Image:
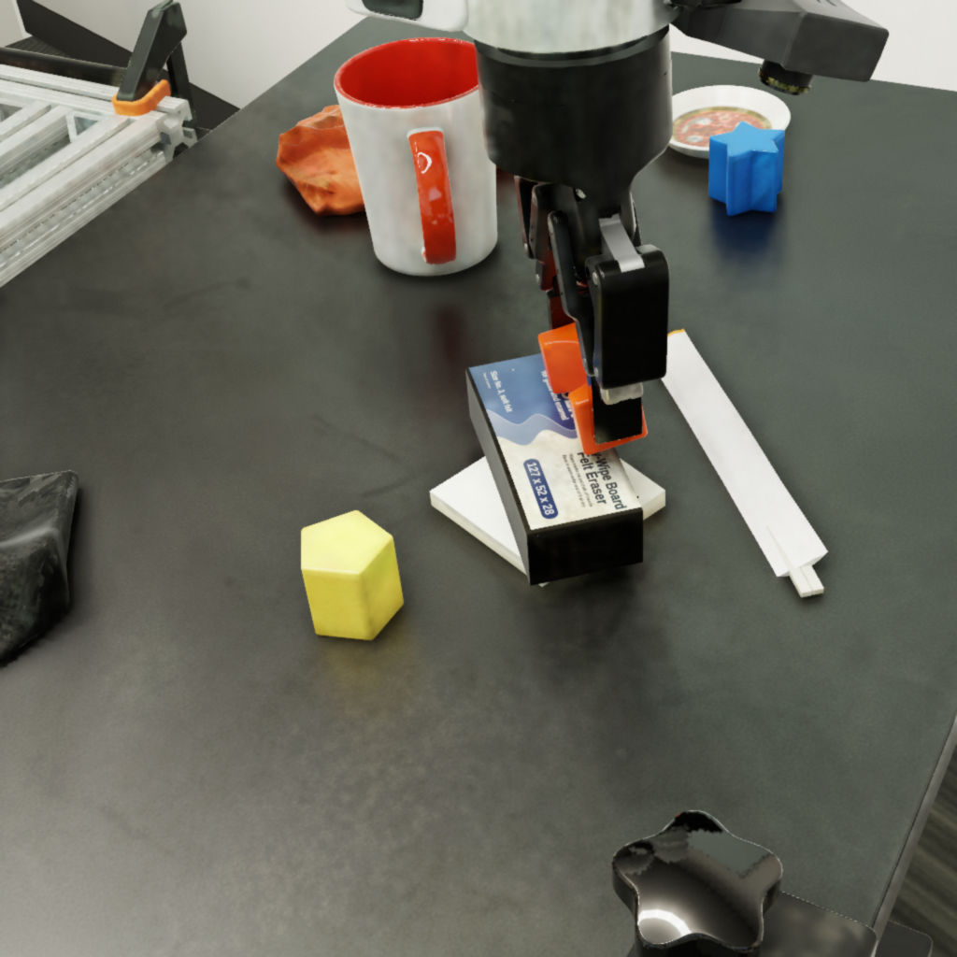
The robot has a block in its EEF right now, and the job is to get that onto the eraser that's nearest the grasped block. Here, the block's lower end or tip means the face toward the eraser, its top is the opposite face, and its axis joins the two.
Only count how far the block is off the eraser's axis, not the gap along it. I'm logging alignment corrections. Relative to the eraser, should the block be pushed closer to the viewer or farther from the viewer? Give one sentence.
It should be pushed closer to the viewer.

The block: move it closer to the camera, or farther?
Closer

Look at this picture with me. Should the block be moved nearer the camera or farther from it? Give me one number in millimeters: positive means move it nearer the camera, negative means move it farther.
+9.1 mm

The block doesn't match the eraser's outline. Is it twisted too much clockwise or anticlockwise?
anticlockwise

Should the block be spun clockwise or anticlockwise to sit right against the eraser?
clockwise

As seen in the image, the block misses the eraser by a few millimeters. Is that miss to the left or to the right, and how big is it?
To the right, 21.8 mm

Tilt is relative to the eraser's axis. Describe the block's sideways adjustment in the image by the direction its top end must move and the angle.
Right, 8°

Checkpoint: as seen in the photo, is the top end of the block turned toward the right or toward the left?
left

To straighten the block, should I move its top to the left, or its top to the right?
Top to the right
